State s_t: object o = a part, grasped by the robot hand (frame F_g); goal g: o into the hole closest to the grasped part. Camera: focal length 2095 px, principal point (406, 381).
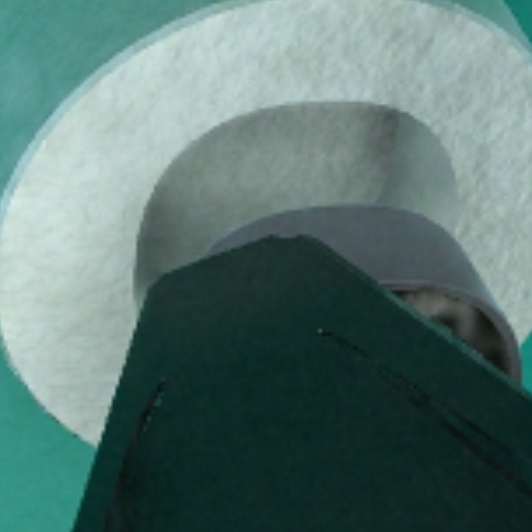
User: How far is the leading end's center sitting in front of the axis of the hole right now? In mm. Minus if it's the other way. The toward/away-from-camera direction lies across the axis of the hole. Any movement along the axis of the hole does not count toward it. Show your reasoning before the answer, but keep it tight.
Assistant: Leading end at (312, 344), hole at (298, 256)
Gap along the axis ≈ 11.6 mm
Pushed straight in, it lands at (273, 248)
Its miss has a component of 16.8 px toward the viewer
Scale that way ≈ 10.0 px/mm
Offset = 16.8 / 10.0 = 1.7 mm
So: 1.7
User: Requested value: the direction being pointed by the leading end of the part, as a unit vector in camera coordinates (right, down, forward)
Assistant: [-0.28, -0.65, 0.71]
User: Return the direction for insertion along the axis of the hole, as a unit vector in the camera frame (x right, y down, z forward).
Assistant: [-0.29, -0.64, 0.71]
